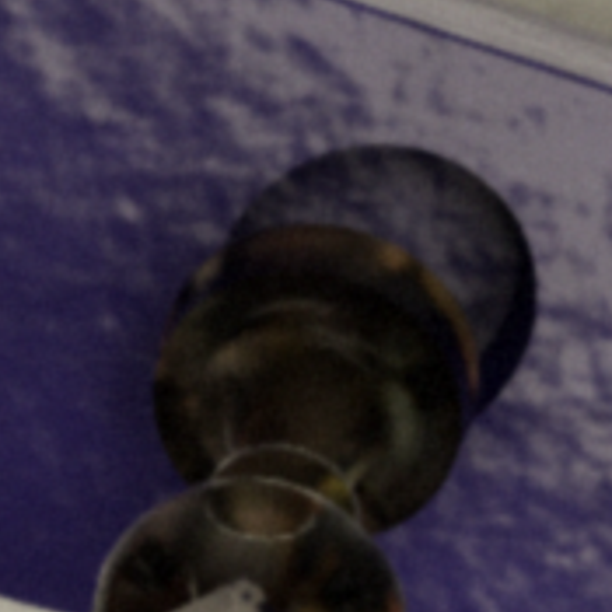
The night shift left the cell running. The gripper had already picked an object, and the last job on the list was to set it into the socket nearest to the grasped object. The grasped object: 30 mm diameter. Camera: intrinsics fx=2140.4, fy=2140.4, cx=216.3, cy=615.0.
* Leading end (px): [320, 364]
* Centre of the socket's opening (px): [374, 305]
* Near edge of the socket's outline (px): [341, 148]
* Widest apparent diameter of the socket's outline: 329 px
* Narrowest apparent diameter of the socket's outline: 307 px
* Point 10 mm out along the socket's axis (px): [383, 342]
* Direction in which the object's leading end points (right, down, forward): [0.18, -0.57, 0.80]
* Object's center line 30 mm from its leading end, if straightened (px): [344, 498]
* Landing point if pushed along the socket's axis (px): [317, 348]

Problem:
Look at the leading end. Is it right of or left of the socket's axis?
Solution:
Left

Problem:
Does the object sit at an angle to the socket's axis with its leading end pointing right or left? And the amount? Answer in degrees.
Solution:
Right, 13°

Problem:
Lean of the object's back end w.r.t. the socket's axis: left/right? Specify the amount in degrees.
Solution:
Left, 13°

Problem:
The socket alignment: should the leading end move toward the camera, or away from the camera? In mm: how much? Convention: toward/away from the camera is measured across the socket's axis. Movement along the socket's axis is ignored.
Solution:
Toward, 3 mm

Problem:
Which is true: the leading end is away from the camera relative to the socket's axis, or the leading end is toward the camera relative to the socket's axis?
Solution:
Away

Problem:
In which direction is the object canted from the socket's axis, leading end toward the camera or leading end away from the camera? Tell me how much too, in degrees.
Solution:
Toward, 4°

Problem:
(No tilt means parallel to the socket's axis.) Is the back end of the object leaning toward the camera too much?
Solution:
No
